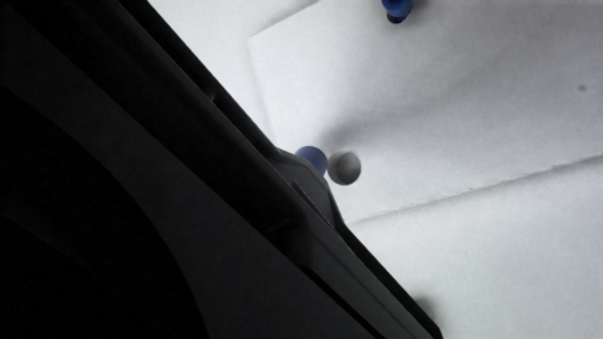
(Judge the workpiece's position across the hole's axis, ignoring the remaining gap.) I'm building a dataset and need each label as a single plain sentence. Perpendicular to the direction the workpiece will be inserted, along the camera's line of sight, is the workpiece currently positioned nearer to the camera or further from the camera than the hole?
It is positioned further from the camera.
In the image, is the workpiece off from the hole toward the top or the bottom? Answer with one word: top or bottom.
top
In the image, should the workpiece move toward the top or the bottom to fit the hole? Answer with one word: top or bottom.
bottom
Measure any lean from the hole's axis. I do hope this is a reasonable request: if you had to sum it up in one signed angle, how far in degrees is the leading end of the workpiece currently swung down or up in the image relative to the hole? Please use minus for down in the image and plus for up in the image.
+18°
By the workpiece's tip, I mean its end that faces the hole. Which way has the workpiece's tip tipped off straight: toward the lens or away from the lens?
Away from the lens, by 13°.
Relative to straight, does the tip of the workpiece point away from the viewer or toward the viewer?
away
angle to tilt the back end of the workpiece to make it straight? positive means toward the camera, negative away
-13°
